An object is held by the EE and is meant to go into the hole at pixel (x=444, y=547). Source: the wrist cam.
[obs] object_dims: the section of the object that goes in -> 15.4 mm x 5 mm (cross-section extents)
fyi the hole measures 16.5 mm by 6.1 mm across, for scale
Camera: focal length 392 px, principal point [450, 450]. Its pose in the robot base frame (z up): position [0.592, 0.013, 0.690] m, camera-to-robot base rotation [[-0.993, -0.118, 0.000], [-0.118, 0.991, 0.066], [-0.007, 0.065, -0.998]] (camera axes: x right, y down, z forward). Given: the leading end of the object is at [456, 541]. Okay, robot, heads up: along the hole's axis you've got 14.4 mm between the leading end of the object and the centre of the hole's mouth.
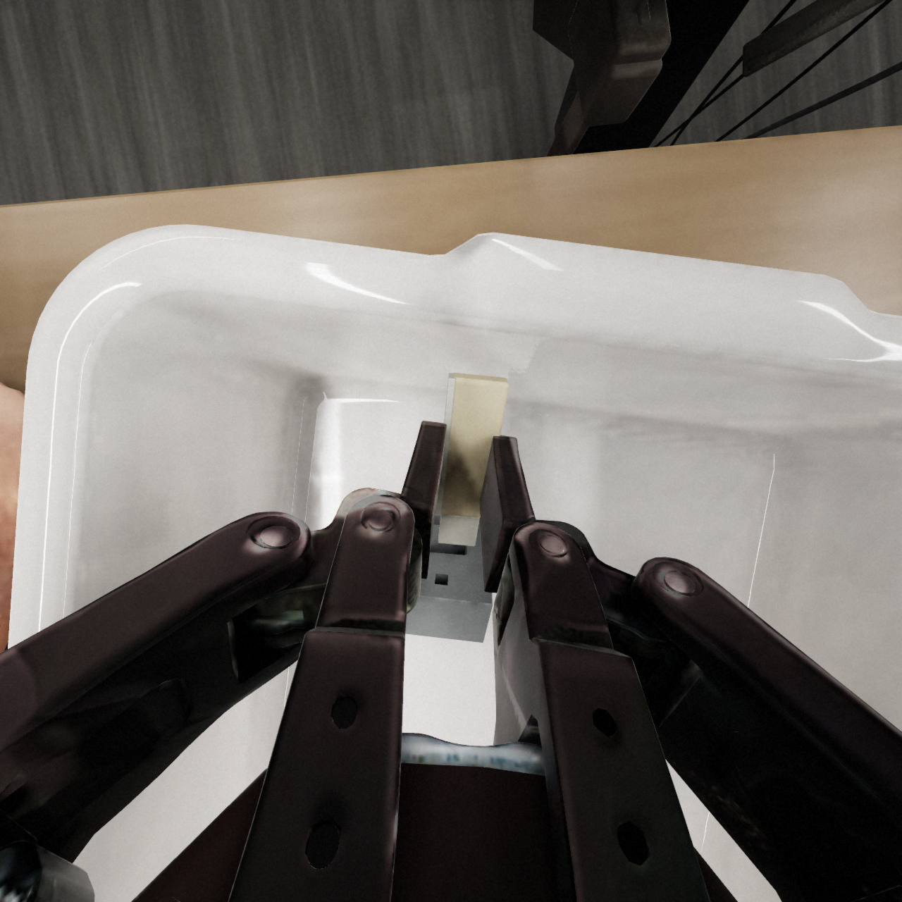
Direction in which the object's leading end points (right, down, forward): [-0.09, 0.86, 0.50]
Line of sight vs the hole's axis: 43°
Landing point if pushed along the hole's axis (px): [452, 571]
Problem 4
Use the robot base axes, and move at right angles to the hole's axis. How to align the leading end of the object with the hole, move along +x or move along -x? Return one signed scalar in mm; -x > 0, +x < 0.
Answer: -3
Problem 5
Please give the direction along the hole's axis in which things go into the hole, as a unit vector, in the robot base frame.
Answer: [0.00, 0.87, -0.49]
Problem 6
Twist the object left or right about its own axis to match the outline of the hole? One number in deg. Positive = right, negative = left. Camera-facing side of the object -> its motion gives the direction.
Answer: -2
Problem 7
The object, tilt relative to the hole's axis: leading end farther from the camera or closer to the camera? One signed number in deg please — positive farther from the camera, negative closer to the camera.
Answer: -3
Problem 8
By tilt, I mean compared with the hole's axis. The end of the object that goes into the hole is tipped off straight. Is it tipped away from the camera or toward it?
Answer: toward
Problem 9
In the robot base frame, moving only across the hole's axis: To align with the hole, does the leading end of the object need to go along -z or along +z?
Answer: -z
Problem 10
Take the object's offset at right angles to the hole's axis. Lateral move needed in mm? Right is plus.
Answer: -4 mm
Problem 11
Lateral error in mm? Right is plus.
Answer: 4 mm
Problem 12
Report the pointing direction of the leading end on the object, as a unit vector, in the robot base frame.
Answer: [-0.01, 0.90, -0.44]
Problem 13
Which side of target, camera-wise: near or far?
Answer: Near.
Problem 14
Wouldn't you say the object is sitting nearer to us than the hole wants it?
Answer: Yes
